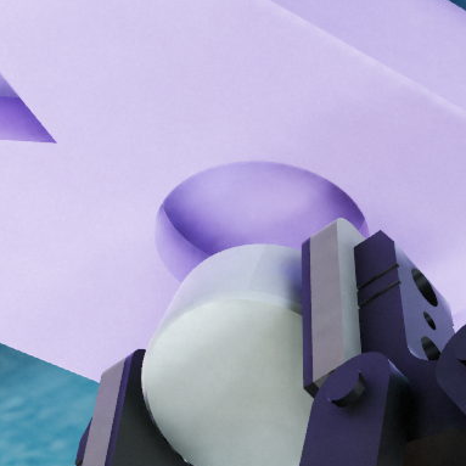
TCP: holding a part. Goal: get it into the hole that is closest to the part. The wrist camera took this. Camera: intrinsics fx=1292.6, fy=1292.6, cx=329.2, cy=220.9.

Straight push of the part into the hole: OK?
Not yet. Tilt the part's rear end 9° right and 21° farther from the camera, pivoting on its leading end. Move the part 2.6 mm left and 2.1 mm closer to the camera. Then slide it straight in.

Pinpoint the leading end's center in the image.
(272, 340)

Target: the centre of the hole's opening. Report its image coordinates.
(262, 241)

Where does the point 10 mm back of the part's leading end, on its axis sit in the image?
(261, 370)

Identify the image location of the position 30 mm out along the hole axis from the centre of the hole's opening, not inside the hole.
(254, 378)

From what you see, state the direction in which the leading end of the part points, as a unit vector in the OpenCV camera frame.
[0.13, -0.37, 0.92]

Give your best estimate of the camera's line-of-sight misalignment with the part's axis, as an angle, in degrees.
29

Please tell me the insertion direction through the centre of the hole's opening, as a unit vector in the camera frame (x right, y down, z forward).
[0.00, -0.69, 0.72]

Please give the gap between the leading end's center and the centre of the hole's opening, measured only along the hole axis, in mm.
20.5

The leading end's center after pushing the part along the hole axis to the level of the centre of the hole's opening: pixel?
(276, 250)

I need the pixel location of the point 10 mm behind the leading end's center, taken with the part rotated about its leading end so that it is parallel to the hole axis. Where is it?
(270, 389)
